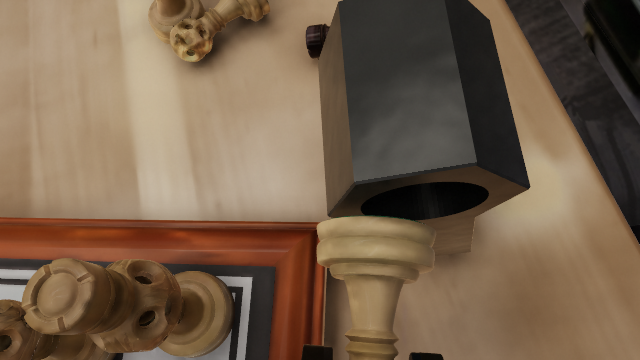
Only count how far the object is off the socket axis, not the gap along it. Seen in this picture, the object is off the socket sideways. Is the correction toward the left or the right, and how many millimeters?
Toward the right, 12 mm
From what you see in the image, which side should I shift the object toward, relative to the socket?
The right
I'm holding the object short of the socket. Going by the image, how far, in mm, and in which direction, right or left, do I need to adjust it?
12 mm, right
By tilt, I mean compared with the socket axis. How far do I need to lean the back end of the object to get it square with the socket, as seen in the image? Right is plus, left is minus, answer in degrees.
8°
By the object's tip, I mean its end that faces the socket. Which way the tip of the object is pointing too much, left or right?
It points too much to the right.
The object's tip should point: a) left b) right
a
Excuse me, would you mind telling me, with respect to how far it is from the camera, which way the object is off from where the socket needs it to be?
Too near the camera
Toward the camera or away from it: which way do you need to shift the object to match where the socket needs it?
Away
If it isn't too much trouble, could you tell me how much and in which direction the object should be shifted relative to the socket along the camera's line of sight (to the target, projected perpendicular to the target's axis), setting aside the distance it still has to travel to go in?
3 mm away from the camera
